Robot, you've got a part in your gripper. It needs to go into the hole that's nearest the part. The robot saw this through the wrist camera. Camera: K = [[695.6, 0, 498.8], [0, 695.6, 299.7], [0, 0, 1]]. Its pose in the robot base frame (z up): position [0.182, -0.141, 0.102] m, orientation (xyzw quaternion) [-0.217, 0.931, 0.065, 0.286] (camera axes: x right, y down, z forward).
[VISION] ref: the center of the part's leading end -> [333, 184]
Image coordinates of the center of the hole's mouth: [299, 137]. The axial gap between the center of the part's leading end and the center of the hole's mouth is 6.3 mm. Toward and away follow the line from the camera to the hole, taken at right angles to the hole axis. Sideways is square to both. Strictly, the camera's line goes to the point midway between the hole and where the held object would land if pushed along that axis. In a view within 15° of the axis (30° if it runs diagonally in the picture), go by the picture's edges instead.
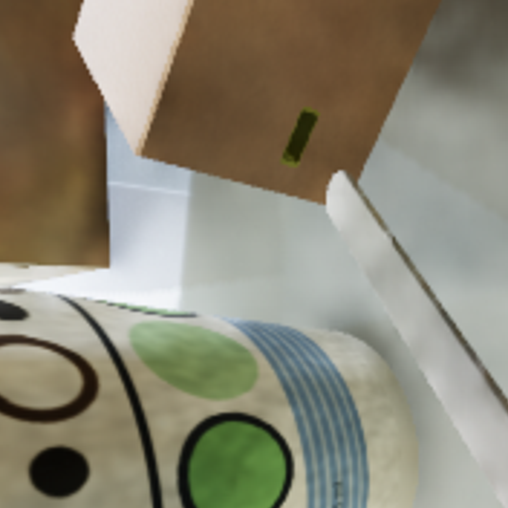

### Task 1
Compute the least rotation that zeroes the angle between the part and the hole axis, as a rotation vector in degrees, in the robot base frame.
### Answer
[0, -4, 4]
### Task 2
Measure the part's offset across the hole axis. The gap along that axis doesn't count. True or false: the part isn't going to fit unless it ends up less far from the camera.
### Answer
True
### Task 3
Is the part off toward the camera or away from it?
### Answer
away
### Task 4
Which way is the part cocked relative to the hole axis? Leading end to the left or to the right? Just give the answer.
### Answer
right
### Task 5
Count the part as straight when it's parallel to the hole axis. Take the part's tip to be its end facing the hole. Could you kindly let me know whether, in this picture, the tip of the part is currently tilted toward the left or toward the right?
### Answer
The tip is tilted toward the right.
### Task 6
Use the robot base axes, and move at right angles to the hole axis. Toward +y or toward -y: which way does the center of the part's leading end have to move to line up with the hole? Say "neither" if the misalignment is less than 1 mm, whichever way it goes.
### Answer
-y
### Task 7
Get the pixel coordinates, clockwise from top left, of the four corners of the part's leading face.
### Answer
[335, 165], [344, 167], [330, 202], [322, 200]
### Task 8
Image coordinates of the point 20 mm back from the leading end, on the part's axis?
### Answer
[385, 265]
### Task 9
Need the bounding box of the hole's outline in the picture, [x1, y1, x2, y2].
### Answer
[282, 109, 318, 164]
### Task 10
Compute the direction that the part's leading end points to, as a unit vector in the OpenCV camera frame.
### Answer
[-0.47, -0.59, 0.66]
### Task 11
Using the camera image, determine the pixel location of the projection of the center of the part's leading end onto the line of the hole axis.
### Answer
[317, 156]
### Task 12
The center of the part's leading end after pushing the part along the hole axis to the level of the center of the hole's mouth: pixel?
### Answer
[315, 165]
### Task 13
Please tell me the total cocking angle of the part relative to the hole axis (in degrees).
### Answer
6
